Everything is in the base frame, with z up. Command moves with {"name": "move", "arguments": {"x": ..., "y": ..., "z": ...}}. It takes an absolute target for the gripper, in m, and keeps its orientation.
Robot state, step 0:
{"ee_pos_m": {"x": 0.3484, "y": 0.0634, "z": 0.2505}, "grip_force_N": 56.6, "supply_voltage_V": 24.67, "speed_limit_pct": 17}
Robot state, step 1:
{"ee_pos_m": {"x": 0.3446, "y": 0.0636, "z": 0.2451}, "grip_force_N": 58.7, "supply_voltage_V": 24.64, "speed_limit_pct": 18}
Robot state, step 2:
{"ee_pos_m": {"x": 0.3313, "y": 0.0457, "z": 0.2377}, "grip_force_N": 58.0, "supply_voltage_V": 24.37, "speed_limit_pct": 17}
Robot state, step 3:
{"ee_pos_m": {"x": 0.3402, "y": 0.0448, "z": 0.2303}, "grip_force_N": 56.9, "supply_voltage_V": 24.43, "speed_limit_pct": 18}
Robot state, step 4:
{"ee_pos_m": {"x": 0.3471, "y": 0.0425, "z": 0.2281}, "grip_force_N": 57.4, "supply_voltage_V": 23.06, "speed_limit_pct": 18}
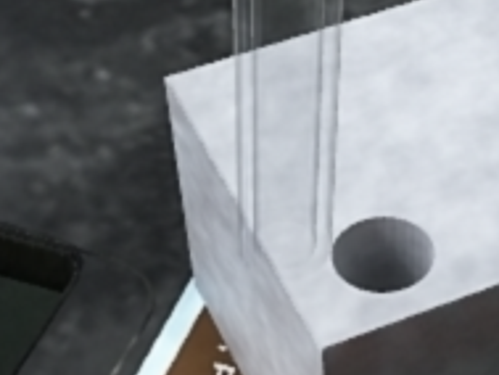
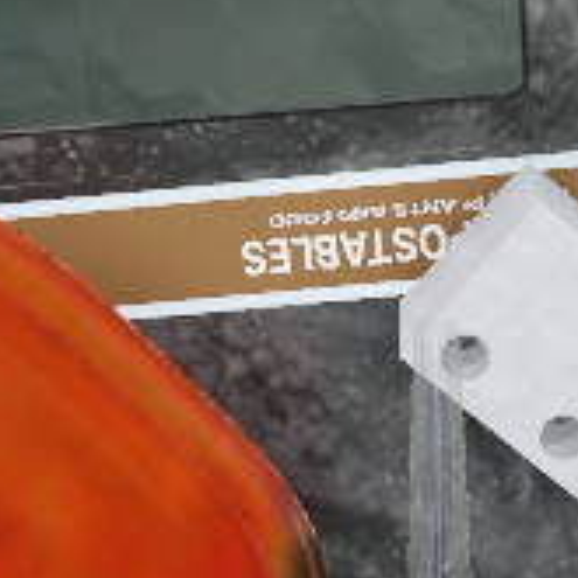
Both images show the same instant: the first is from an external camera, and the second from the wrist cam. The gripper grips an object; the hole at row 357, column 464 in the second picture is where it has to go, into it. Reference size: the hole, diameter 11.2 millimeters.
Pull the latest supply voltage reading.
23.06 V

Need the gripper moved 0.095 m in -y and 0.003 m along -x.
{"name": "move", "arguments": {"x": 0.3441, "y": -0.0525, "z": 0.2281}}
